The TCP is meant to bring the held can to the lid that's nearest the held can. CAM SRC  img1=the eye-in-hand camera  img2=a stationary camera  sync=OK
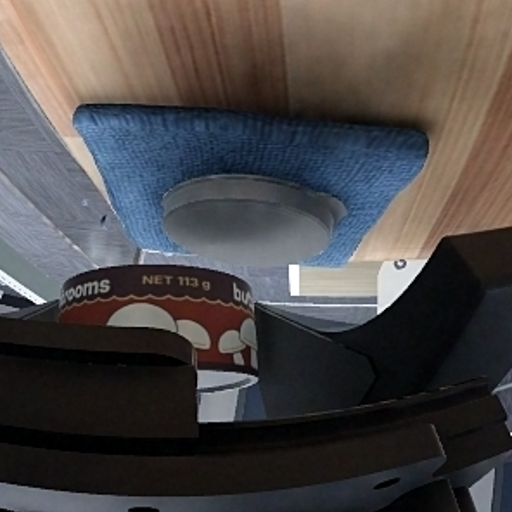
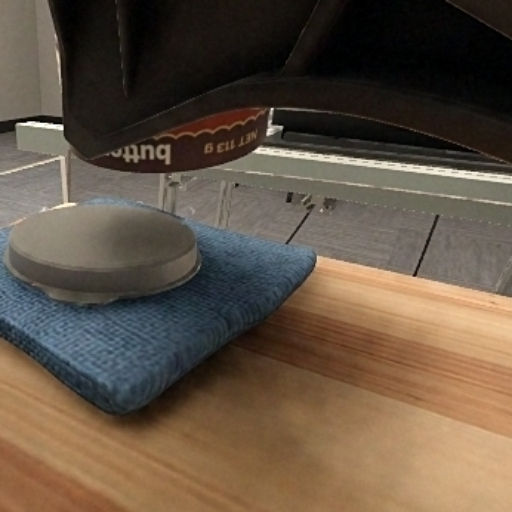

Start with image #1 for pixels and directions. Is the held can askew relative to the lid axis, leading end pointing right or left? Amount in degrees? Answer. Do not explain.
11° left

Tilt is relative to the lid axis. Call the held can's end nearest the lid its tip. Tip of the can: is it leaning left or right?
Left.

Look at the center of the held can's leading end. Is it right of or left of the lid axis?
left

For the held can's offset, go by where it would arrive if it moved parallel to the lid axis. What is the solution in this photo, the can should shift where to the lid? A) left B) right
B

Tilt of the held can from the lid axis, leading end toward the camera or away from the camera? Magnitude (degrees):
4° away
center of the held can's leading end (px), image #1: [156, 299]
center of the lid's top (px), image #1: [245, 239]
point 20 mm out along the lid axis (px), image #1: [239, 290]
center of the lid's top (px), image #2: [102, 230]
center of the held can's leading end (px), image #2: [164, 132]
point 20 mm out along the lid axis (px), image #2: [103, 168]
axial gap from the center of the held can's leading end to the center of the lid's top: 27.8 mm
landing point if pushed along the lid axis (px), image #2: [158, 214]
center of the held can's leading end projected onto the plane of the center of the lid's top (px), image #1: [171, 227]

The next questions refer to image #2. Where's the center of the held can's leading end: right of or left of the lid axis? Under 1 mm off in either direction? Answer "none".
right

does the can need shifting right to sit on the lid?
no
